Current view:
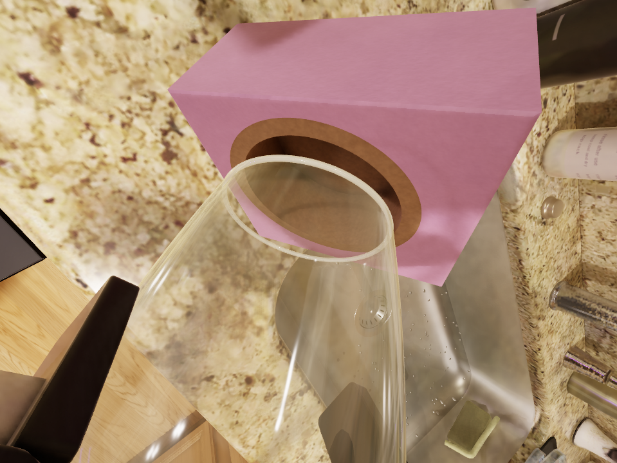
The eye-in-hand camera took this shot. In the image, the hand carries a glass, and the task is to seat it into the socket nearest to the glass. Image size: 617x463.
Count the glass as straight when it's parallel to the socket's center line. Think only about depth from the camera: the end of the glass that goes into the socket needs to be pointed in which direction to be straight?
Toward the camera

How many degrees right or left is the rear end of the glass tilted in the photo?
7° right.

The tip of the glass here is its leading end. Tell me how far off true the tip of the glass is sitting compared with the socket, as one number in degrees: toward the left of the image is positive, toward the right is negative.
7°

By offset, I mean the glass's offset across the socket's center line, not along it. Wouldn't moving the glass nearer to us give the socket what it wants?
No

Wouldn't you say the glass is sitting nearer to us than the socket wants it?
Yes
